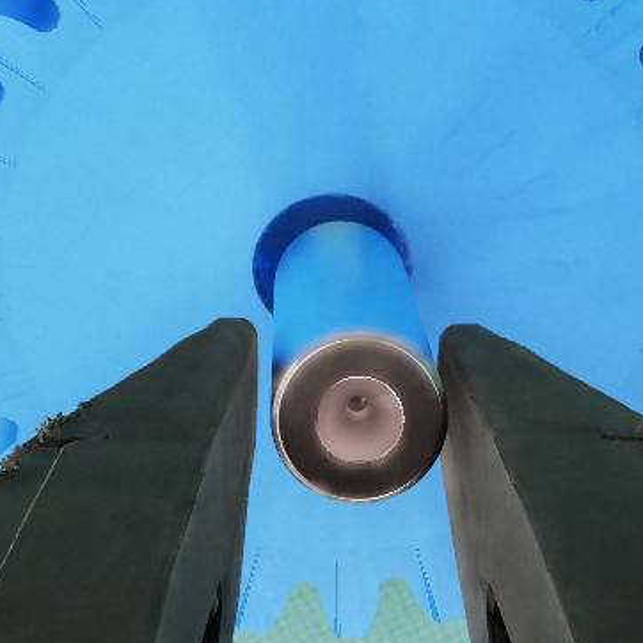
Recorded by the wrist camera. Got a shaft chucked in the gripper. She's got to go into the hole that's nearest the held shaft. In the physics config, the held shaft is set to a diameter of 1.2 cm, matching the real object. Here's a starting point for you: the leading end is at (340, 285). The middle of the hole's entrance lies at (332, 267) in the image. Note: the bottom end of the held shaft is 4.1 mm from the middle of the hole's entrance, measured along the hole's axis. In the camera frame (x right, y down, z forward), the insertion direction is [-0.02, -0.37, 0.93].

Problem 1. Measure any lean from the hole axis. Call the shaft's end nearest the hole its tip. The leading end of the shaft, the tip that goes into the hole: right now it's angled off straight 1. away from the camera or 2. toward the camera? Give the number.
1
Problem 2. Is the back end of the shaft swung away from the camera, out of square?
No
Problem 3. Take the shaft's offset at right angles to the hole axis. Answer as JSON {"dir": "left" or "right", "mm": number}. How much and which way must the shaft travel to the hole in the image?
{"dir": "left", "mm": 1}
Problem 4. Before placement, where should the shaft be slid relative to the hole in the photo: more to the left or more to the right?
It should be slid more to the left.
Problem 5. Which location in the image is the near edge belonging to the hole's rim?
(326, 199)
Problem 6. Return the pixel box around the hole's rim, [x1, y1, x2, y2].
[258, 199, 405, 334]
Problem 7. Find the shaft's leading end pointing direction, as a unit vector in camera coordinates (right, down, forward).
[-0.01, -0.13, 0.99]
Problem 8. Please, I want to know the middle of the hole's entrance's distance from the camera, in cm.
19.6 cm
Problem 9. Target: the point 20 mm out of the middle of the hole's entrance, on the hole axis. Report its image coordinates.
(340, 364)
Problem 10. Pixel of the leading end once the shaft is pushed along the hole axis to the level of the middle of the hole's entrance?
(339, 267)
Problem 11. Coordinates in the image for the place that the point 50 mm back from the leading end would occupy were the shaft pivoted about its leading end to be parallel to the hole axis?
(368, 586)
